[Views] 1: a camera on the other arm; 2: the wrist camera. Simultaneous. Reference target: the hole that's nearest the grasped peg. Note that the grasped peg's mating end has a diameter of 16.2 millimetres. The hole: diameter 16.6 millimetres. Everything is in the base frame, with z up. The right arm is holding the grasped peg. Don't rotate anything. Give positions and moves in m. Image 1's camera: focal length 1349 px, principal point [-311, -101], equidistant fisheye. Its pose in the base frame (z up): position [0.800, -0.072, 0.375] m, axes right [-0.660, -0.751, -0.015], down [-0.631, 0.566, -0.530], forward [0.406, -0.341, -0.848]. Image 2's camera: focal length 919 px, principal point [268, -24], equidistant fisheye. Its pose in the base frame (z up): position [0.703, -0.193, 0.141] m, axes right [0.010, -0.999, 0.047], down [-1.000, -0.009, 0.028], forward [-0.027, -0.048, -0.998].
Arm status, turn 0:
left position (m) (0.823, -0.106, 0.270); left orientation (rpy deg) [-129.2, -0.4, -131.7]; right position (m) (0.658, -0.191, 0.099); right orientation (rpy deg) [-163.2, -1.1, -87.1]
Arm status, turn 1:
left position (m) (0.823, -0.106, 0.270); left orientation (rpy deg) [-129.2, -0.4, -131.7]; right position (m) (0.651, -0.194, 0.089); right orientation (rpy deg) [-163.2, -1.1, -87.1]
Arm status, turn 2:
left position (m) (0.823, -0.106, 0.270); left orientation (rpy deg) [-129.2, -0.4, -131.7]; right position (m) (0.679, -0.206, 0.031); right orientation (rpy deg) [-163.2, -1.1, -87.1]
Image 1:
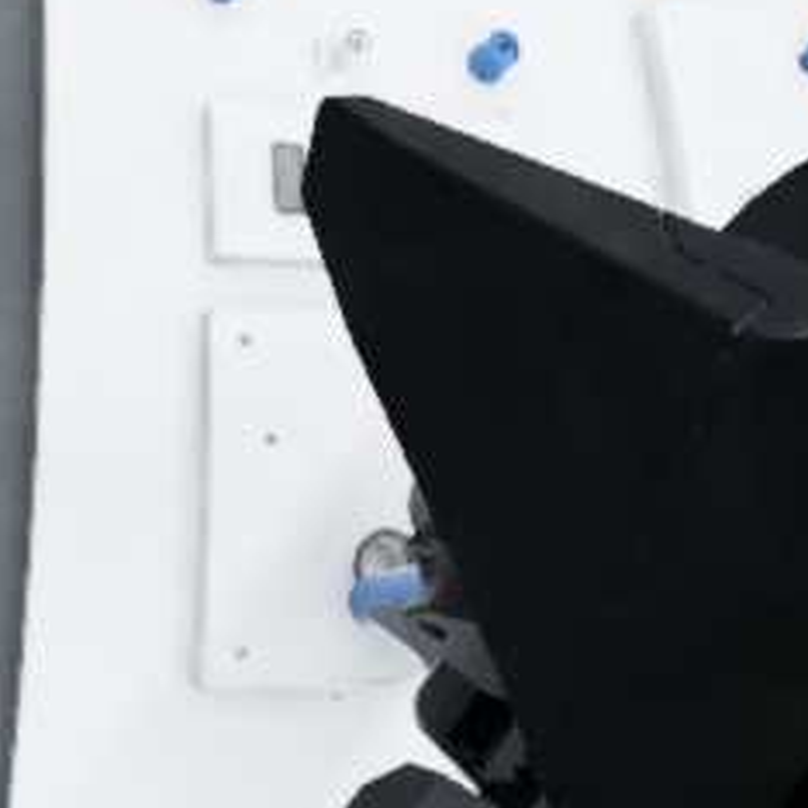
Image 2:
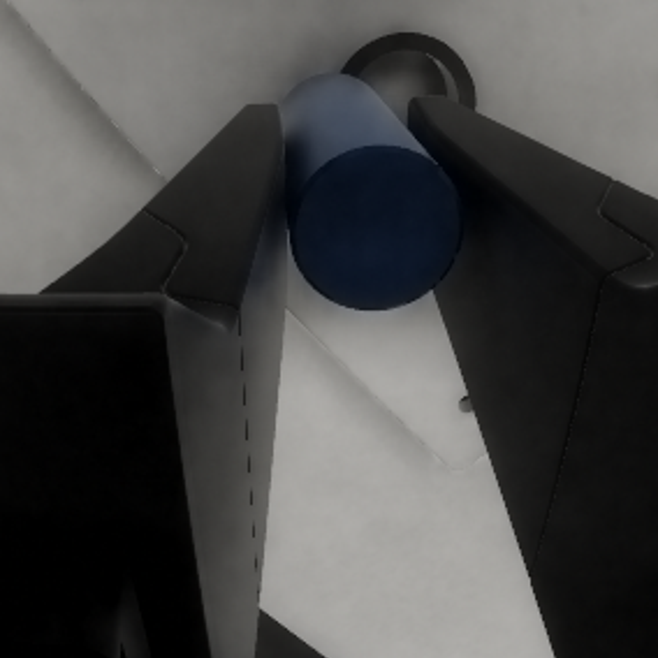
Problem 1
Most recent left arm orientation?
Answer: [-129.2, -0.4, -131.7]
